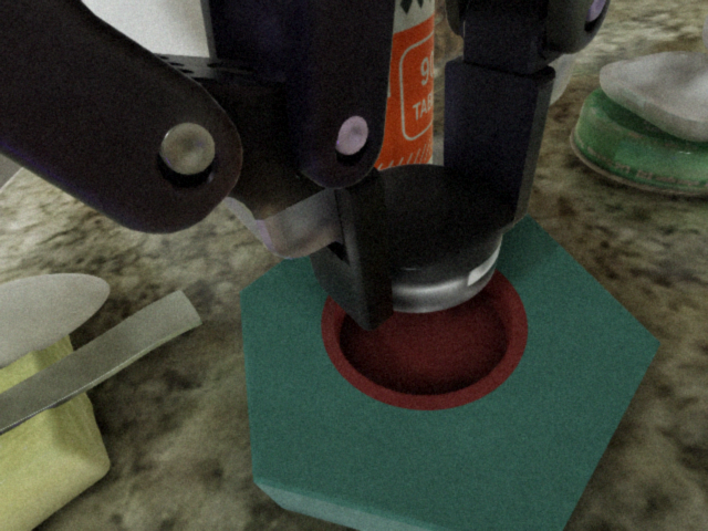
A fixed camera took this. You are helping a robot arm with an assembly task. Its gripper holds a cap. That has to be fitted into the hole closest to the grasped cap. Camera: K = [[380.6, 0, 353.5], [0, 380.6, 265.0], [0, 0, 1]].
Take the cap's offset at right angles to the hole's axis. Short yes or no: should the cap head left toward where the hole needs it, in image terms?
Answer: No
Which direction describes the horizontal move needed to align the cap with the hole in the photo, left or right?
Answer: Right
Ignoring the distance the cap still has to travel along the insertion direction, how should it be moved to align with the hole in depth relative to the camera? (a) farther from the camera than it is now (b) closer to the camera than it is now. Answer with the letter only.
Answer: b
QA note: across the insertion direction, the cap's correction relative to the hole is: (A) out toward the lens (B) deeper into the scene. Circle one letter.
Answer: A
